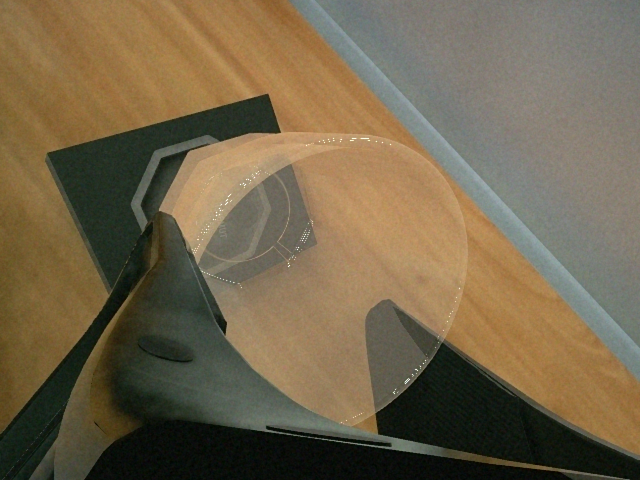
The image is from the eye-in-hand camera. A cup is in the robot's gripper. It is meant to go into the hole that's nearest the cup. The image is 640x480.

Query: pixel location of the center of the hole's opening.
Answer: [207, 207]

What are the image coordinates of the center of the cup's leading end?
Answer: [241, 212]

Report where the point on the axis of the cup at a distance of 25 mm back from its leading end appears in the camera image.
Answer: [260, 229]

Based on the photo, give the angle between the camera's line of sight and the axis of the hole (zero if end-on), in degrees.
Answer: 19

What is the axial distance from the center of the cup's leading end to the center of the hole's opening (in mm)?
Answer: 70.7

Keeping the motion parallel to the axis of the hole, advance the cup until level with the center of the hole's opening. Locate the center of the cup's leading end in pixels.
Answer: [191, 212]

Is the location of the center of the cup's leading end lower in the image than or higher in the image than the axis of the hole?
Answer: Lower

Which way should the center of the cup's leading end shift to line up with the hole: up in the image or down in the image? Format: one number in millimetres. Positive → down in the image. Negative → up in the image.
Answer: -3.0

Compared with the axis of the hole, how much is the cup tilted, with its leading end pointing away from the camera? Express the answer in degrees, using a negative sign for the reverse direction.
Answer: 6

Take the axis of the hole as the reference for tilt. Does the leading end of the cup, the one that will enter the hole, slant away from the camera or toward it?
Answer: away

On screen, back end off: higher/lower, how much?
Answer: Lower, 15°

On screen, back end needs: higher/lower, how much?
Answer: Higher, 15°

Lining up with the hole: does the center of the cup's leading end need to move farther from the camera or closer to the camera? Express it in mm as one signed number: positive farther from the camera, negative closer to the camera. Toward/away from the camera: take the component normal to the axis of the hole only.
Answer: 9.5

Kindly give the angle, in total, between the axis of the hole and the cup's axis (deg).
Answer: 16
